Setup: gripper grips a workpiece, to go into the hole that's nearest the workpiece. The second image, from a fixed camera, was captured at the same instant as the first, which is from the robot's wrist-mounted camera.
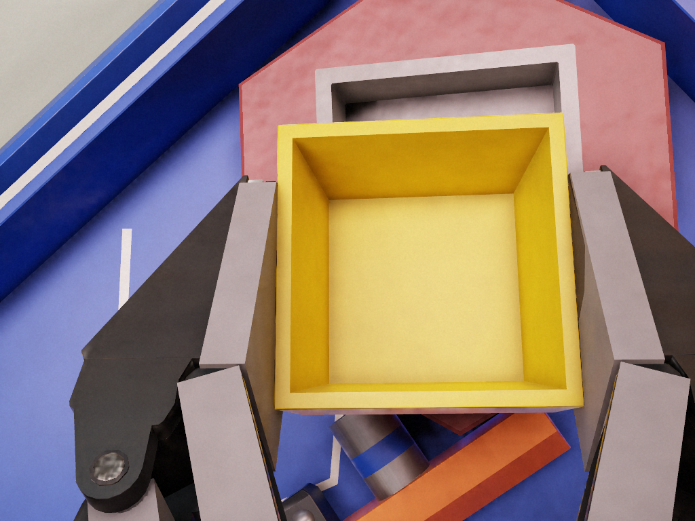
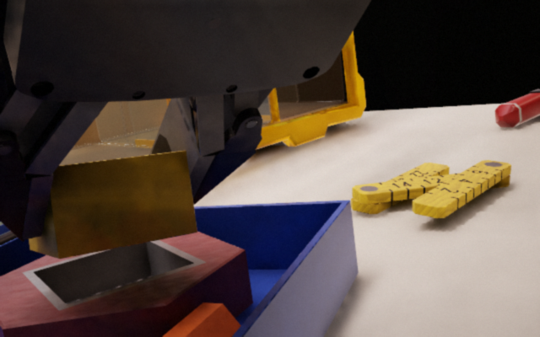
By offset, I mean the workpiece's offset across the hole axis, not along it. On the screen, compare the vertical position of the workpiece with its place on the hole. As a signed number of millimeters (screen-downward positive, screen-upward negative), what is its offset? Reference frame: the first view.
+23 mm

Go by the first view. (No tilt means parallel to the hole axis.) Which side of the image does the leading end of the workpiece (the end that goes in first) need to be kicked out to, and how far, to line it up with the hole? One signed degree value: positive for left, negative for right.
-5°

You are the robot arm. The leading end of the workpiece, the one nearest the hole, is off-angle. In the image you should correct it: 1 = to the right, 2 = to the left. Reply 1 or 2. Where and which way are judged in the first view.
1

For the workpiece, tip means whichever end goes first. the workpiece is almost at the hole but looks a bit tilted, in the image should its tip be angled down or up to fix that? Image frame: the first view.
its tip should be angled up.

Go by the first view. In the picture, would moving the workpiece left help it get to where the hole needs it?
No

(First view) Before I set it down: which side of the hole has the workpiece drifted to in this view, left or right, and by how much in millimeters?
Left, 4 millimeters
